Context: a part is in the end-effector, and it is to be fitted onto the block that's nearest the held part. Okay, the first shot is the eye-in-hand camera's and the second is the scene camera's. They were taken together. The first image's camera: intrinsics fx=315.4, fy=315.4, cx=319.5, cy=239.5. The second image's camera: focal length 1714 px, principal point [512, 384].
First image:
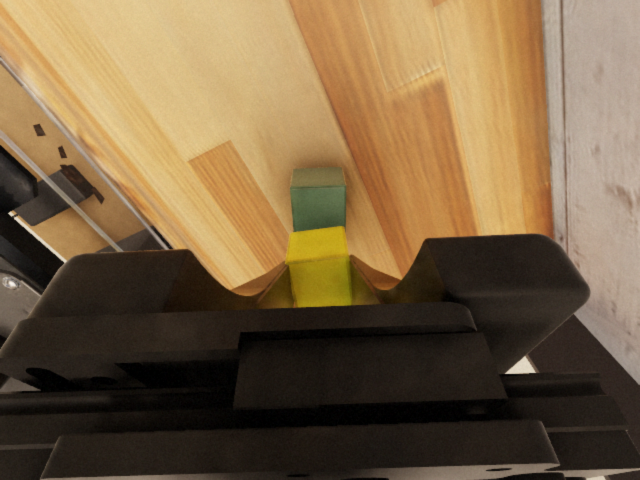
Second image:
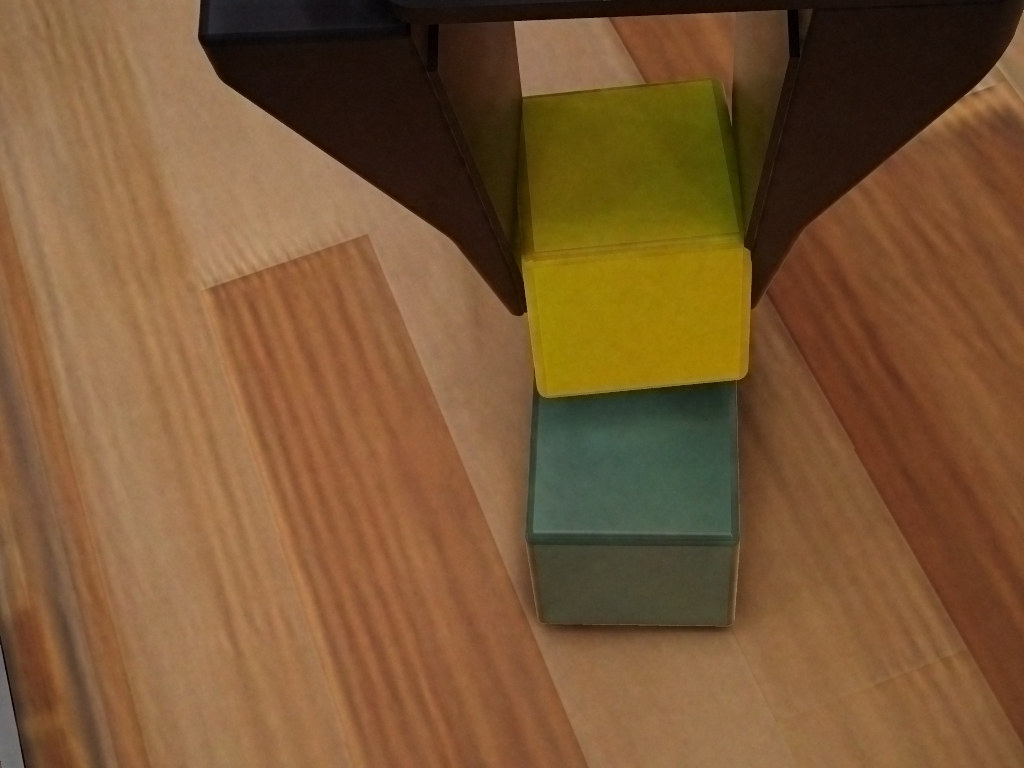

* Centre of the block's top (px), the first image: [319, 235]
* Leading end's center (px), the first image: [320, 252]
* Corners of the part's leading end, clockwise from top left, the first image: [289, 231], [344, 224], [349, 272], [299, 278]
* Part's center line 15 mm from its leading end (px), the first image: [320, 268]
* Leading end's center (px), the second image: [632, 308]
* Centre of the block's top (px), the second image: [634, 358]
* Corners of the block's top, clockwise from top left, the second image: [541, 199], [733, 197], [741, 540], [522, 539]
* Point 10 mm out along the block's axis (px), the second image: [632, 319]
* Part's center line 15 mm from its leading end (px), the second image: [629, 237]
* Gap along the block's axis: 14.8 mm
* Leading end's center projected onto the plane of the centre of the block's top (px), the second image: [635, 366]
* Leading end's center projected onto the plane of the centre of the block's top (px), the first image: [320, 237]
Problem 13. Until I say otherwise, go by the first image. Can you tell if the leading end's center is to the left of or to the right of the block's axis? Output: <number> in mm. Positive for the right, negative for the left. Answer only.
+0.2
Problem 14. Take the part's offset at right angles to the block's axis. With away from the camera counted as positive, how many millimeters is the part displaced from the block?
1.6 mm
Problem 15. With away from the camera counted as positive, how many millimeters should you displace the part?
-1.6 mm
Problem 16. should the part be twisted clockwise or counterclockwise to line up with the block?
clockwise
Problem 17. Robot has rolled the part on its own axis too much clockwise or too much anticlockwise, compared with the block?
anticlockwise
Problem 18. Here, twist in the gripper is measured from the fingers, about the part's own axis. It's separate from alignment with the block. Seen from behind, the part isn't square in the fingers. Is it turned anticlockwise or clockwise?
anticlockwise
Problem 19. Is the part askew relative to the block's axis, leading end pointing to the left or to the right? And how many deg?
0 degrees
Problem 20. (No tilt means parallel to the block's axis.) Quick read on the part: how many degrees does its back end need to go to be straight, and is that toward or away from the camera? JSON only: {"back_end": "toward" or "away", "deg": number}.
{"back_end": "away", "deg": 4}
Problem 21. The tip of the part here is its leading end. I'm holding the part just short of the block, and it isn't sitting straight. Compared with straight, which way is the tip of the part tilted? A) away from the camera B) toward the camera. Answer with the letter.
A
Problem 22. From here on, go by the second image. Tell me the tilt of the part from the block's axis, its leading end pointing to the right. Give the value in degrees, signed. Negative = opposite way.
0
